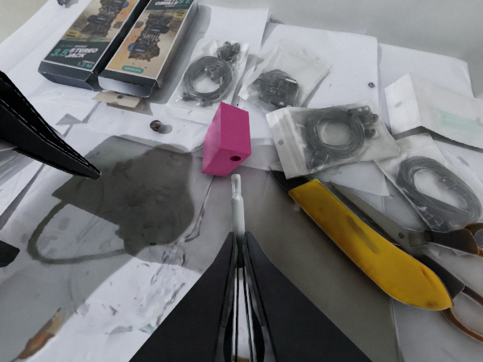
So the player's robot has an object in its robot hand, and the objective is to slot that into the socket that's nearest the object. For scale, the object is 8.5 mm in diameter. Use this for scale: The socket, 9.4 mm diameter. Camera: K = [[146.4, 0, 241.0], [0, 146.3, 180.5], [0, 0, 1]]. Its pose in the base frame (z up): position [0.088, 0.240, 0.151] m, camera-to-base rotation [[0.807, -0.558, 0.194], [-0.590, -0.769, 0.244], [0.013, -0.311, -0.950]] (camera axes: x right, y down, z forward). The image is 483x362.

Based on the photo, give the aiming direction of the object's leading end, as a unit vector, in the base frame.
[0.55, 0.83, 0.06]
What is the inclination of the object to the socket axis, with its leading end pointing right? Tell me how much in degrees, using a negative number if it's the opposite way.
-1
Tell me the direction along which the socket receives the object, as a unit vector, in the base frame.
[0.56, 0.83, 0.00]
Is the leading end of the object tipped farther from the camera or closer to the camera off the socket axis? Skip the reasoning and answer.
Closer
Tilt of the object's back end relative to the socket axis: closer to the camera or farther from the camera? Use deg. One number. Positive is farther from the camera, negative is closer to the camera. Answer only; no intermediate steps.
4
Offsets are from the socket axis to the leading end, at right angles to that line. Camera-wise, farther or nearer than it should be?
Nearer
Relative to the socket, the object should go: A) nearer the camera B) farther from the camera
B
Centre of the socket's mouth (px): (235, 158)
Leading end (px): (235, 174)
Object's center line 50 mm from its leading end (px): (239, 249)
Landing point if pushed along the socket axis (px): (235, 153)
